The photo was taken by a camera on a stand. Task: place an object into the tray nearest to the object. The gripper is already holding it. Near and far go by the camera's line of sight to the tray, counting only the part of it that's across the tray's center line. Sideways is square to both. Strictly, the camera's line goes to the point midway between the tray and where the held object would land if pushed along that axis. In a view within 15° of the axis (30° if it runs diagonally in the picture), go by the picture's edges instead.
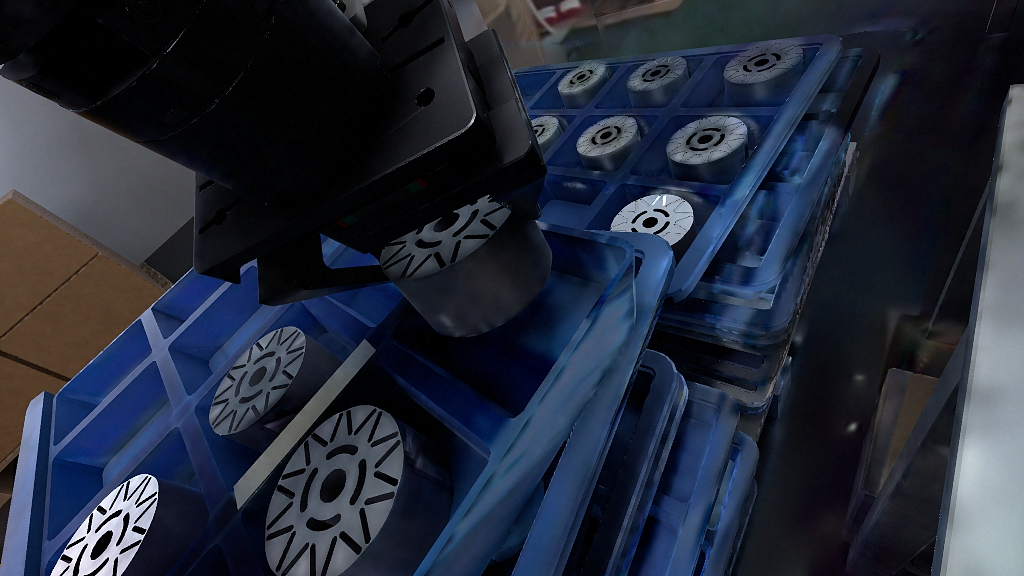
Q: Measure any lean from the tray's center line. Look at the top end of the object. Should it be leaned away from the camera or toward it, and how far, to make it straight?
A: Toward the camera, 6 degrees
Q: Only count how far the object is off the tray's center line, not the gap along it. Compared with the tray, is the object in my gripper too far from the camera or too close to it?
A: It's too far from the camera.
